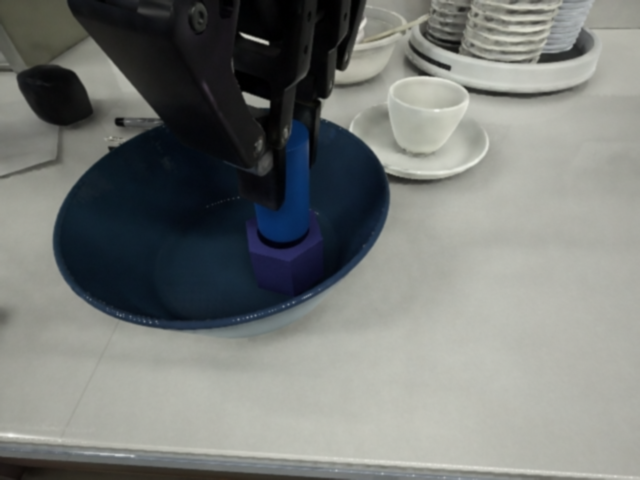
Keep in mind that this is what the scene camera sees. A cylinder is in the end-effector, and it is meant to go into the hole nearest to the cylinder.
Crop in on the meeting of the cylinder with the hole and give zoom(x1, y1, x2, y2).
zoom(230, 170, 330, 270)
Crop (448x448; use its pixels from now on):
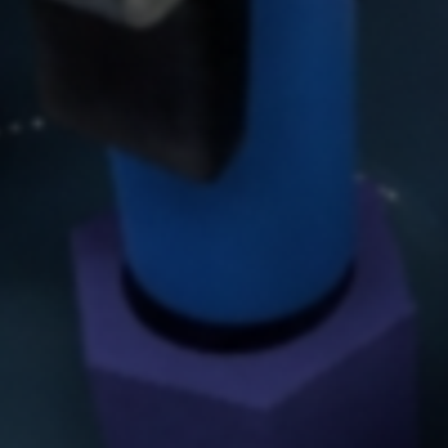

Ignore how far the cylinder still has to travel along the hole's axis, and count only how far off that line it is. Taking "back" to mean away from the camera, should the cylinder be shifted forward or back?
forward

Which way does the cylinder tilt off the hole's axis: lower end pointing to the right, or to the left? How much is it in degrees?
Left, 2 degrees

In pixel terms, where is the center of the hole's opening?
(238, 266)

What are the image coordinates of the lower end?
(242, 239)

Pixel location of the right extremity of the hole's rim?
(354, 250)

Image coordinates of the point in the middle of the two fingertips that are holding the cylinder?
(223, 42)

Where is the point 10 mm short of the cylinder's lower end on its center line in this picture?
(237, 184)

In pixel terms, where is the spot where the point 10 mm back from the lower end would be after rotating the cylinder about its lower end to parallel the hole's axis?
(234, 183)

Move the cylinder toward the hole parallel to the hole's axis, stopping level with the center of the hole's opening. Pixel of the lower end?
(243, 252)

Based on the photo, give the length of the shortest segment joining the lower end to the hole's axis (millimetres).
3 mm
